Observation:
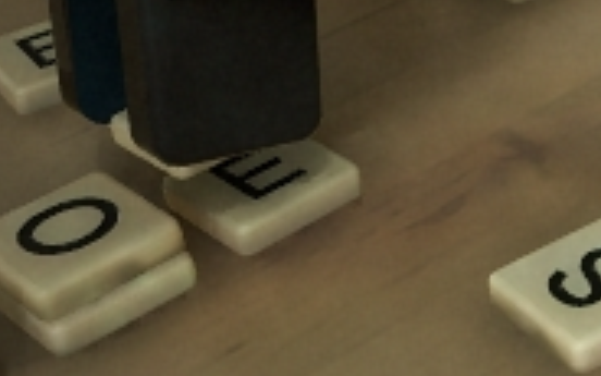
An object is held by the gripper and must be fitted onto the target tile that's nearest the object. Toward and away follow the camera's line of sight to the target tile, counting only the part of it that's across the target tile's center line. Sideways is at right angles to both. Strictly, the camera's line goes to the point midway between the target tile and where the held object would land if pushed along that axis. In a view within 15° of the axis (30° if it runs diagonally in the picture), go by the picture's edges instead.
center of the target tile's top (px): [259, 171]
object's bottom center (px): [213, 128]
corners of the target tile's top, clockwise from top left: [154, 177], [278, 116], [364, 164], [237, 232]

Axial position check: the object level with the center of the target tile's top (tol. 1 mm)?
no
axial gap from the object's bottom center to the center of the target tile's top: 7.5 mm
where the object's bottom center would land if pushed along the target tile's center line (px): [227, 176]

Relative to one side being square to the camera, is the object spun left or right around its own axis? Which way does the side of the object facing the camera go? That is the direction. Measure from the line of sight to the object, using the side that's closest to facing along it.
right

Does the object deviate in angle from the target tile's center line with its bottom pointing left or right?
right

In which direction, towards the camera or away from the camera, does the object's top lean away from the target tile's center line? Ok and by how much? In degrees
away, 5 deg

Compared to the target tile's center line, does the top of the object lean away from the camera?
yes
